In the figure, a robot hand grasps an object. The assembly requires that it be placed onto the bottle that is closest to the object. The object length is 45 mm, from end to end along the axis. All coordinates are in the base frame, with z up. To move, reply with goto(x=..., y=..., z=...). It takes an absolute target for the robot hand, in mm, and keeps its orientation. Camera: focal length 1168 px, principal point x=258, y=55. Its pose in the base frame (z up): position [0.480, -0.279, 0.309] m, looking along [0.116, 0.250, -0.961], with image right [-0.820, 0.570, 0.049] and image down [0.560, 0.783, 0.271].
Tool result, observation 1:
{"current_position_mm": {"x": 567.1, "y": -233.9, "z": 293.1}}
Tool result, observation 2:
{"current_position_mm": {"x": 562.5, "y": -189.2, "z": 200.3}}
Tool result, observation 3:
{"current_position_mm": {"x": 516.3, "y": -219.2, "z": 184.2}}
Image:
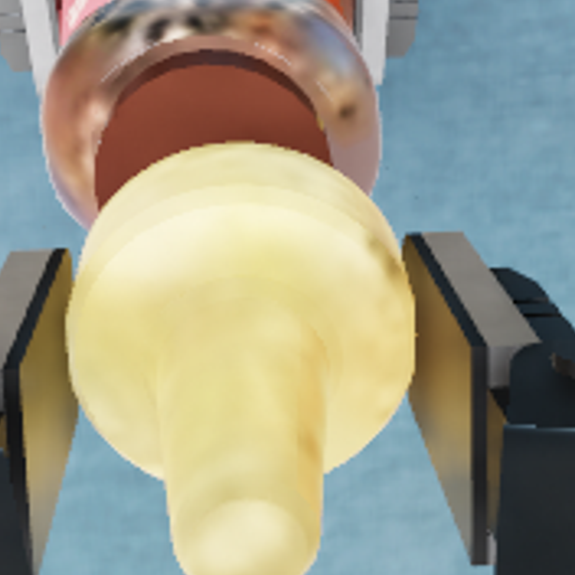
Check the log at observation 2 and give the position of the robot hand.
{"x": 562.5, "y": -189.2, "z": 200.3}

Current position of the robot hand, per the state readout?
{"x": 516.3, "y": -219.2, "z": 184.2}

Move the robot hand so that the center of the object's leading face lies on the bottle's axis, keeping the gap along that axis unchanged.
goto(x=517.0, y=-223.3, z=184.2)

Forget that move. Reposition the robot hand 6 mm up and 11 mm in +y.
goto(x=516.3, y=-208.2, z=190.2)
